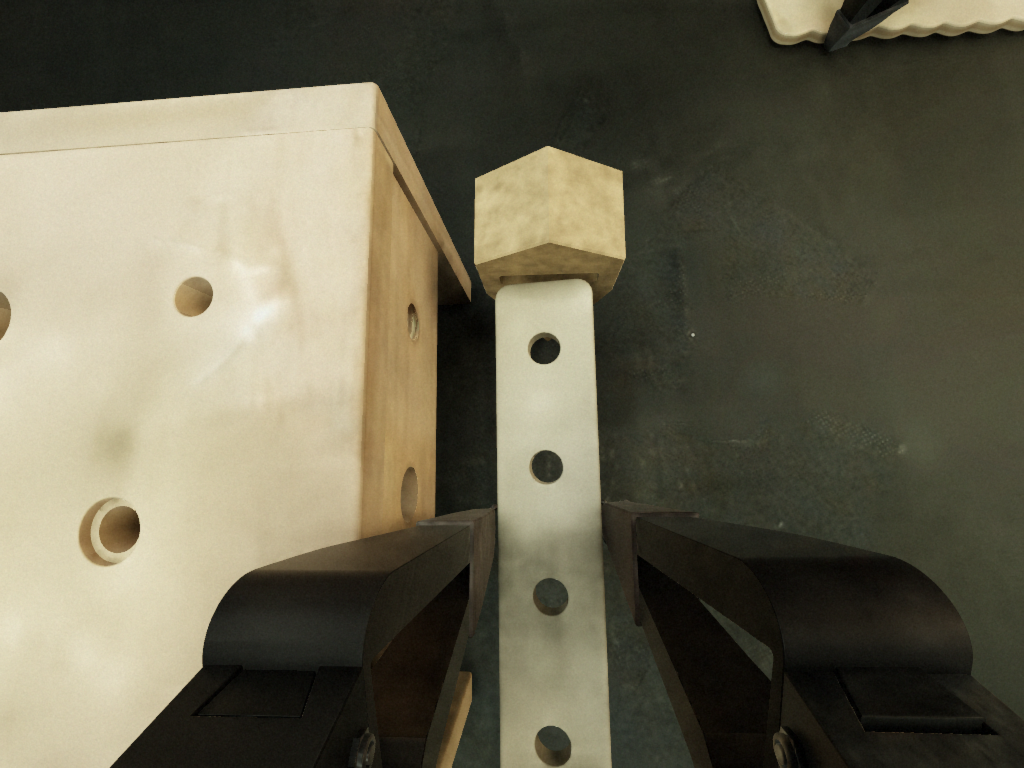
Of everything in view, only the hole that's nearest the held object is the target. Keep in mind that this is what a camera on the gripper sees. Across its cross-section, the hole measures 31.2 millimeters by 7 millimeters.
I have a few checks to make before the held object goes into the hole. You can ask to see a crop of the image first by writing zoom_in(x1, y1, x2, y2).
zoom_in(390, 210, 840, 660)
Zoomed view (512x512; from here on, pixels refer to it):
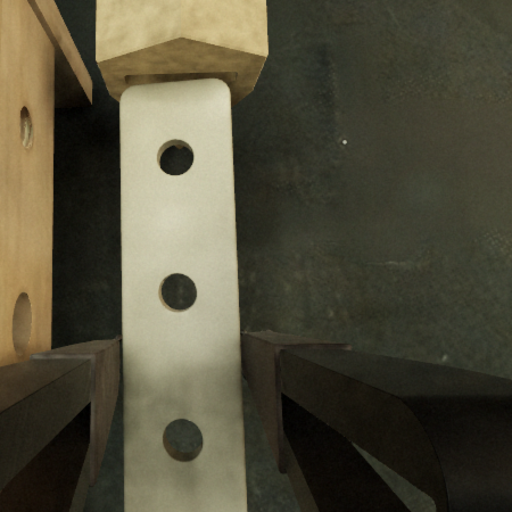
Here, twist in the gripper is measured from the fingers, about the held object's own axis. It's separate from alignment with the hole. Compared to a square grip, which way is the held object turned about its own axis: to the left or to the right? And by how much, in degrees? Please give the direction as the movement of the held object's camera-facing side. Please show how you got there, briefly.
Across its leading end, its midline runs from (126, 87) to (224, 80)
Square in the fingers, that would run from (126, 85) to (224, 81)
So it's rolled about 5° to the left
So: Left, 5°
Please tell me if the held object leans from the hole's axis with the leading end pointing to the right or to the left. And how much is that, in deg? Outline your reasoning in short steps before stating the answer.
Leading end at (174, 83)
50 mm back along its center line: (179, 263)
If it were straight, that would be at (176, 263)
The difference has a component of 2.7 px to the right
At about 3.78 px/mm, that's 2.7 / 3.78 = 0.7 mm
Its rear end leans asin(0.7 / 50) = 1° that way, so its leading end points to the left
So: Left, 1°
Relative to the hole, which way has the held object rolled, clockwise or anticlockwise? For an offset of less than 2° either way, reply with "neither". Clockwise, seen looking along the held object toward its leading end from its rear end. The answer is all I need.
Anticlockwise
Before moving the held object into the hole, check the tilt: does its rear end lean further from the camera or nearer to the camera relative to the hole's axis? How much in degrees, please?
0°
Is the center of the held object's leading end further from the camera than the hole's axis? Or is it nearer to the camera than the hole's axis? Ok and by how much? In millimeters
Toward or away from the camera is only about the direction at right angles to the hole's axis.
Further, 0.4 mm
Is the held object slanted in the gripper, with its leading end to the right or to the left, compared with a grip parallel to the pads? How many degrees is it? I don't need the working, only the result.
0°
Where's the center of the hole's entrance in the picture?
(180, 78)
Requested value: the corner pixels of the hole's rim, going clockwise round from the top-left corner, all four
(123, 75), (238, 71), (235, 81), (126, 84)
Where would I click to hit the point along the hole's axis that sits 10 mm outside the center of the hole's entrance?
(180, 112)
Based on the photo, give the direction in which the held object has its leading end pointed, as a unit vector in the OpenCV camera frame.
[-0.01, -0.99, 0.14]
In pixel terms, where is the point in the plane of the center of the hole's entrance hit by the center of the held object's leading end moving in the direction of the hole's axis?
(174, 79)
